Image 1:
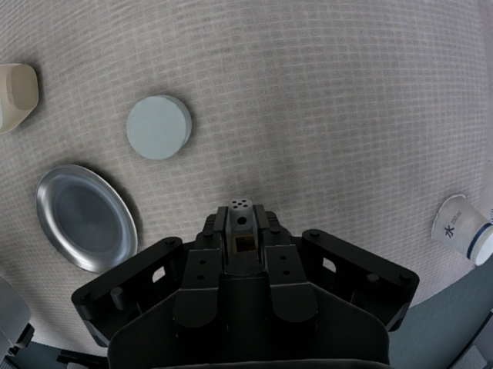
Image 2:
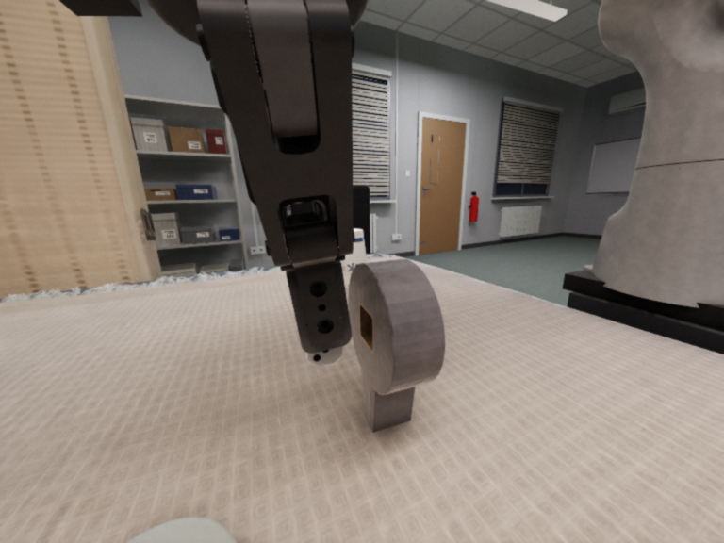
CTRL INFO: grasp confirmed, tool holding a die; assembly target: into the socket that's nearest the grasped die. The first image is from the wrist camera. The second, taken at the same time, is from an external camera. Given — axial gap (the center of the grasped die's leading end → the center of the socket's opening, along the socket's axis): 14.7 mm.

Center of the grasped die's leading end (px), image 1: (241, 224)
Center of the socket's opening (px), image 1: (247, 243)
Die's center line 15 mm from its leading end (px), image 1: (239, 205)
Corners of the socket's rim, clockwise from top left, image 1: (234, 237), (259, 234), (261, 249), (234, 252)
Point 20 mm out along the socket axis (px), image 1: (243, 219)
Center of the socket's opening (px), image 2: (366, 326)
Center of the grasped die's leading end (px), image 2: (340, 340)
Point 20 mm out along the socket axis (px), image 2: (328, 333)
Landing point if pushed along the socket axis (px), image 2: (367, 335)
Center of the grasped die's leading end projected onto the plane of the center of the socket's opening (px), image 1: (244, 241)

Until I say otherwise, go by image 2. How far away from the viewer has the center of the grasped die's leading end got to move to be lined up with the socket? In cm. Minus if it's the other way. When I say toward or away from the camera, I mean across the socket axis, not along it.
+0.06

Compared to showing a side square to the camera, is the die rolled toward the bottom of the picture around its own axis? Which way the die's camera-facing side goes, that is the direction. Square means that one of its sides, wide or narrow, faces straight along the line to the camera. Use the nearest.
Yes

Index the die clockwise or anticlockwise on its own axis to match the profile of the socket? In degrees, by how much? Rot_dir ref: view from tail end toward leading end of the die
Clockwise, 6°

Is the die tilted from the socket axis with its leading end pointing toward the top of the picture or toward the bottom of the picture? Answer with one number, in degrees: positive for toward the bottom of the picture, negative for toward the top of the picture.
+5
